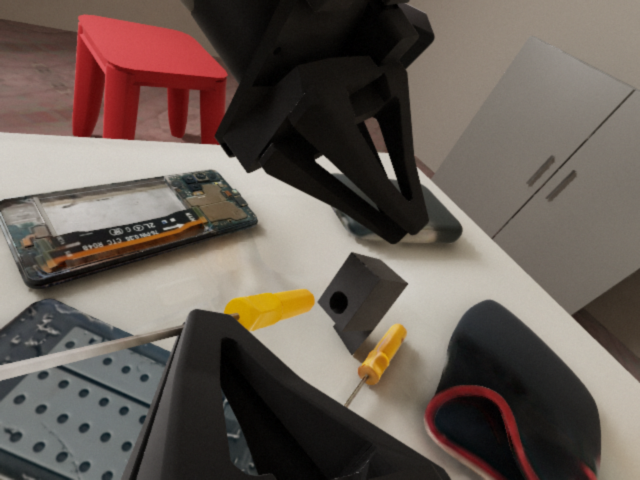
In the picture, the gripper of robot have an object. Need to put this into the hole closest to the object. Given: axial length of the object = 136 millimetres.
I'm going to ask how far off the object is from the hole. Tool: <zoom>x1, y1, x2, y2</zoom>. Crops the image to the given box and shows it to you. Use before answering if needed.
<zoom>210, 200, 380, 370</zoom>
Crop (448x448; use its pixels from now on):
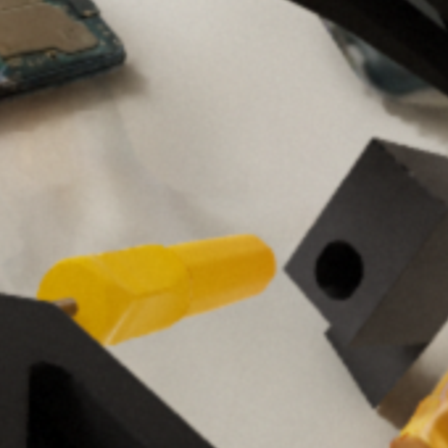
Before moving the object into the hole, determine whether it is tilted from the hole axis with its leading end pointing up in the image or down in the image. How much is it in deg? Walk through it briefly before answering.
Leading end at (253, 263)
50 mm back along its center line: (76, 306)
If it were straight, that would be at (24, 249)
The difference has a component of 52.8 px down in the image
At about 7.34 px/mm, that's 52.8 / 7.34 = 7.2 mm
Its tail end leans asin(7.2 / 50) = 8° that way, so its leading end points up in the image
=> 8 deg up
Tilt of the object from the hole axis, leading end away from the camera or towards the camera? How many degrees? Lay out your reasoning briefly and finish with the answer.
Leading end at (253, 263)
50 mm back along its center line: (76, 306)
If it were straight, that would be at (24, 249)
The difference has a component of 47.5 px towards the camera
At about 4.43 px/mm, that's 47.5 / 4.43 = 10.7 mm
Its tail end leans asin(10.7 / 50) = 12° that way, so its leading end points away from the camera
=> 12 deg away
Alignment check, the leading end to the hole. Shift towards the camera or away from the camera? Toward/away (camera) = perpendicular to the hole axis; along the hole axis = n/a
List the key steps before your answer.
Leading end at (253, 263), hole at (338, 270)
Gap along the axis ≈ 30.7 mm
Pushed straight in, it lands at (349, 269)
Its miss has a component of 11.1 px towards the camera
Scale that way ≈ 3.87 px/mm
Offset = 11.1 / 3.87 = 2.9 mm
=> Away
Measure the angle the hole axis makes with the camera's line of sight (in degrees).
36
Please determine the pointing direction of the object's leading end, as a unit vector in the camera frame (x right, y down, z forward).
[0.45, 0.04, 0.89]
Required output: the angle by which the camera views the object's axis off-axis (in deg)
30
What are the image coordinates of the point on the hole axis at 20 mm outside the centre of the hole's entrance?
(278, 266)
